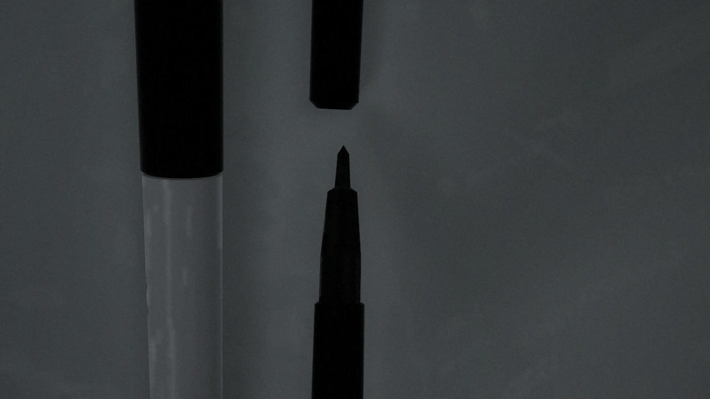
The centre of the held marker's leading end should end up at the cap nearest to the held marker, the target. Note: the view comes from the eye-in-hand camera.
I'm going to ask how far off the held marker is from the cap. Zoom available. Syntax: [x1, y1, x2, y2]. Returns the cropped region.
[220, 80, 460, 320]
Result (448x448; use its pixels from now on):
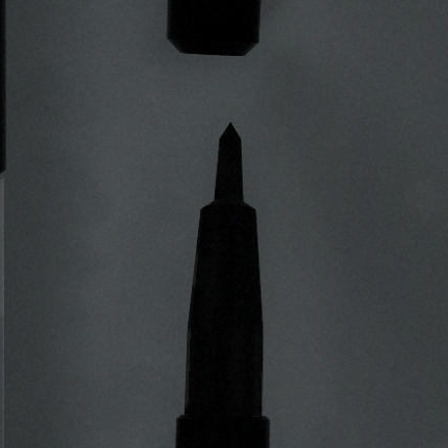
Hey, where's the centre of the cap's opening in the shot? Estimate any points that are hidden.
[212, 54]
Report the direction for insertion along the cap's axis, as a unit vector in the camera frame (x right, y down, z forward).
[0.05, -0.98, -0.21]
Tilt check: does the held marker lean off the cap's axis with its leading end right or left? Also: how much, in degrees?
left, 0.7°
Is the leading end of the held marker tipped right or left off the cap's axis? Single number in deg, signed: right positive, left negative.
-0.7
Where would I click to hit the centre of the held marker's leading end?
[230, 121]
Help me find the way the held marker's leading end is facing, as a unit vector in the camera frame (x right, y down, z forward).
[0.02, -0.98, 0.21]
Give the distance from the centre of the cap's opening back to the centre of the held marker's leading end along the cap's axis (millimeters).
7 mm
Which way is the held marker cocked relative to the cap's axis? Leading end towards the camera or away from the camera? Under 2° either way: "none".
away
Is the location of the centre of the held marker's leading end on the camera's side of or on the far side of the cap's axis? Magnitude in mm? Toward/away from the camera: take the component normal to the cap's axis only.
Can't tell exactly from this view: somewhere between 7 mm to the camera's side and 15 mm to the far side. I'd look again from closer, or from another side.
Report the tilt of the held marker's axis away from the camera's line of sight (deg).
71.5°
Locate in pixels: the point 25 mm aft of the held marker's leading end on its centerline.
[225, 351]
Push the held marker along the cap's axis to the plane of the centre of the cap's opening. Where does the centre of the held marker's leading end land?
[233, 55]
